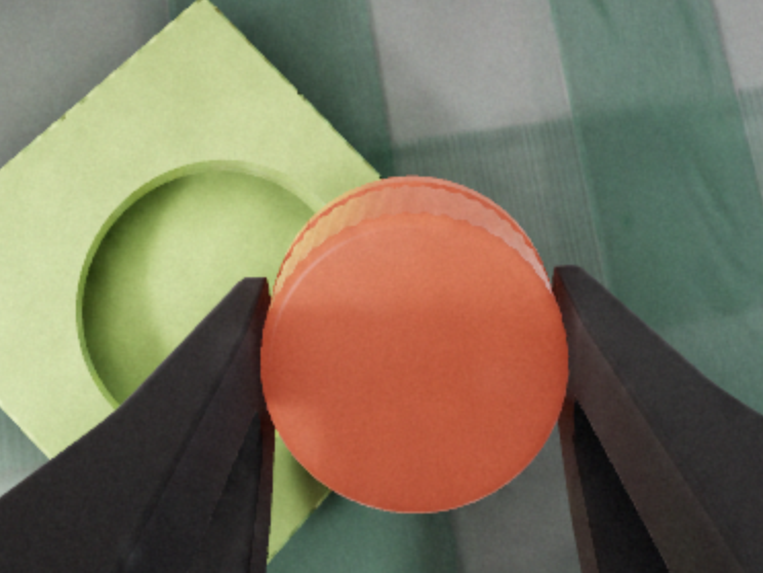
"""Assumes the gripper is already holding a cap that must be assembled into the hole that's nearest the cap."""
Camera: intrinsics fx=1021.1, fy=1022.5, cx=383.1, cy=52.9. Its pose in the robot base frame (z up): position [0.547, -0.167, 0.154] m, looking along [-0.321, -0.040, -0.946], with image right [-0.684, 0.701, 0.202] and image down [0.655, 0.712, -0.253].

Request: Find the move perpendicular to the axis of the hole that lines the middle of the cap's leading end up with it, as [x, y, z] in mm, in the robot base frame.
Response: [13.9, -16.7, 0.0]
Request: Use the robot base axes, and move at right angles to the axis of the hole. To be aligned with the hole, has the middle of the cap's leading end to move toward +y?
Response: No
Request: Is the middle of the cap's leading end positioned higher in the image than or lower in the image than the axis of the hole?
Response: Lower
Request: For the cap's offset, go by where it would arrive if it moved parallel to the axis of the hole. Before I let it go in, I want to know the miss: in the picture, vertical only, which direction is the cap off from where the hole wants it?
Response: Down
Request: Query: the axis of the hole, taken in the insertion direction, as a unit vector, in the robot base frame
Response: [0.00, 0.00, -1.00]
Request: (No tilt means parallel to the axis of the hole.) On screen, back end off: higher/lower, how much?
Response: Lower, 19.5°
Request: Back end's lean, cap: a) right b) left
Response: b
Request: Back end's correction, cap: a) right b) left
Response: a
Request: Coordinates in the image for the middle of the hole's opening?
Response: (223, 300)
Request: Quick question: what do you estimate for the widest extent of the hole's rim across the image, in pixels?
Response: 295
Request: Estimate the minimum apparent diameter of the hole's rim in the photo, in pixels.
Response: 282
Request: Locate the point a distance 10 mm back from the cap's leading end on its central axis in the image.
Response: (413, 345)
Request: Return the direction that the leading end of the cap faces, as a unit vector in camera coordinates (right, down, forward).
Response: [0.01, -0.08, 1.00]
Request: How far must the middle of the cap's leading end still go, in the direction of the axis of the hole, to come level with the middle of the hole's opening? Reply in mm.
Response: Unclear when looking along the axis: roughly 1 to 16 mm. A look from the side would settle it.
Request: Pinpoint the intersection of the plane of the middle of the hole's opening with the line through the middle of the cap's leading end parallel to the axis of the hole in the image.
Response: (395, 315)
